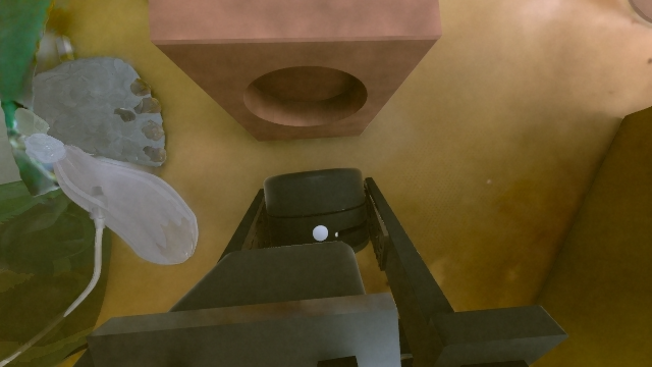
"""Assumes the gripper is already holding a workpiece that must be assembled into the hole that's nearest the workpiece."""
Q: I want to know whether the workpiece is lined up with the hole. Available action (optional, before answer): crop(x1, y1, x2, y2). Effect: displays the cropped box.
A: crop(160, 0, 470, 310)
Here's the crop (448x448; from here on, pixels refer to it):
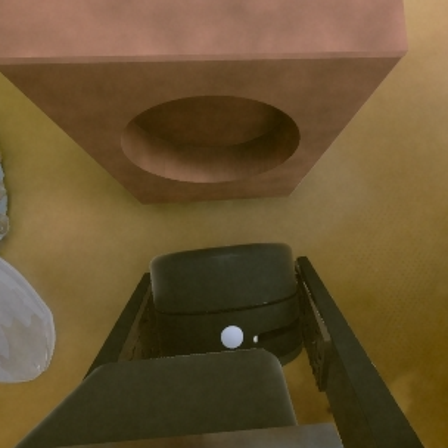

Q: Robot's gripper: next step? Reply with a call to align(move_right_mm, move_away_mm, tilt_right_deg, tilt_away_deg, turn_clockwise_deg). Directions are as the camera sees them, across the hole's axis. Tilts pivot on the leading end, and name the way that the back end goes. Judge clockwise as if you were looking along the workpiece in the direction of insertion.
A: align(-0.4, -20.2, -2, -4, 0)
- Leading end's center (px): (221, 249)
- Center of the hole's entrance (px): (213, 152)
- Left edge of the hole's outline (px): (126, 156)
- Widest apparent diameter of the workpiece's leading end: 138 px
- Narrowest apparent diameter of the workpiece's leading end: 5 px
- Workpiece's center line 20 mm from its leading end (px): (226, 298)
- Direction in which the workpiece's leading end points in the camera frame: [-0.11, -0.99, -0.03]
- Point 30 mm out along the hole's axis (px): (219, 242)
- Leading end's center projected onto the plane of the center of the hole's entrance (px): (216, 175)
